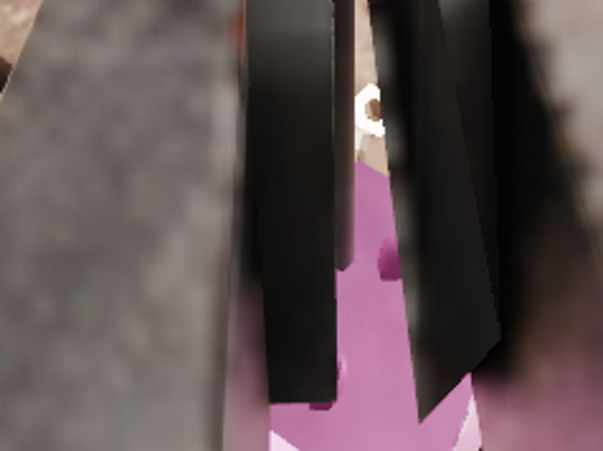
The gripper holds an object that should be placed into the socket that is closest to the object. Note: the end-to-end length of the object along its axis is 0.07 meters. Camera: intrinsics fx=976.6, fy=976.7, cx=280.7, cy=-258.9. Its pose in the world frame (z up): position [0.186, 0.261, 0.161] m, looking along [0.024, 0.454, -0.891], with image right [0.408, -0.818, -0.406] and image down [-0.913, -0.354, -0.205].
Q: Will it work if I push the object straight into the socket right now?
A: Not yet. Swing the object's tail end 10° to the right, pivoting on its leading end. Then push it straight in.
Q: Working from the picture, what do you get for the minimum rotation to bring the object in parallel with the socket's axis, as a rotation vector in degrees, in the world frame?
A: [5, 5, -7]
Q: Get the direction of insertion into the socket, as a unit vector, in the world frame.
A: [-0.82, 0.00, -0.57]
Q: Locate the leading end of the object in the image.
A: (346, 263)
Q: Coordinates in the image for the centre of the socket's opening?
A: (325, 380)
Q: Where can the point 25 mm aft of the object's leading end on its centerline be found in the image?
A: (336, 58)
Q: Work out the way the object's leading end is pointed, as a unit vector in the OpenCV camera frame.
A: [0.06, 0.88, 0.47]
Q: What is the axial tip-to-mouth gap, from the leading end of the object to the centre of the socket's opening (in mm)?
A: 18 mm
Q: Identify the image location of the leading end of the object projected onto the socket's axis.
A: (351, 270)
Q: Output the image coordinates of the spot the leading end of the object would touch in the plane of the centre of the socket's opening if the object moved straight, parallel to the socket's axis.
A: (321, 373)
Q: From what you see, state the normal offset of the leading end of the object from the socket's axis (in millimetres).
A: 1 mm
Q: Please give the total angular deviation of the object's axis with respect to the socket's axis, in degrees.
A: 10°
